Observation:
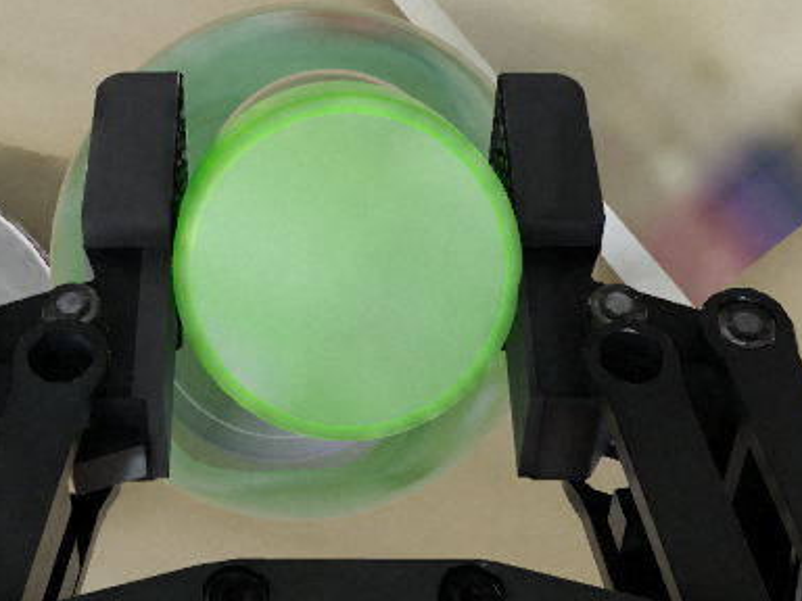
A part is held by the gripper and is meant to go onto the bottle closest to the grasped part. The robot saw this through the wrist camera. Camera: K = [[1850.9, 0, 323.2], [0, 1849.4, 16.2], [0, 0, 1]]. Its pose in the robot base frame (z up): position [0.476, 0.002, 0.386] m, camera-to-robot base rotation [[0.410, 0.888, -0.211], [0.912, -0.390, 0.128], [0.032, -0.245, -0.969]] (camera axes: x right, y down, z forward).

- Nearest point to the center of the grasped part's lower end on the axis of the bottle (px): [332, 184]

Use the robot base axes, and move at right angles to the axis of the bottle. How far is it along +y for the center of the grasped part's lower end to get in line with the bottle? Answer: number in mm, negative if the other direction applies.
+1.7
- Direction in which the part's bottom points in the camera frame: [-0.01, 0.01, 1.00]
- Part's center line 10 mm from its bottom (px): [341, 255]
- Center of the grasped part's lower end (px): [339, 241]
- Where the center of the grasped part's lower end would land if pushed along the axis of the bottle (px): [337, 249]
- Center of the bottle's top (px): [330, 193]

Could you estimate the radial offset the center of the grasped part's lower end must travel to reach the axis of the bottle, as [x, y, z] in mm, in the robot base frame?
[-5.2, 1.7, 0.0]

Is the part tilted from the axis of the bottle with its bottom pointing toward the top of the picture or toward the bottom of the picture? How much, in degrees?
14° up

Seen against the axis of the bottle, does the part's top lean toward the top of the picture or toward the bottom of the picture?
Down

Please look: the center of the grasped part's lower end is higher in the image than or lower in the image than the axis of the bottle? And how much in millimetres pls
5.4 mm lower

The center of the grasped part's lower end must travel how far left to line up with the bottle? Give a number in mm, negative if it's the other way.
+0.6

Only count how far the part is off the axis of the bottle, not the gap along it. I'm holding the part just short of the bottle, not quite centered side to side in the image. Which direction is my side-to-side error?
Rightward.
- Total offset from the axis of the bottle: 5.4 mm
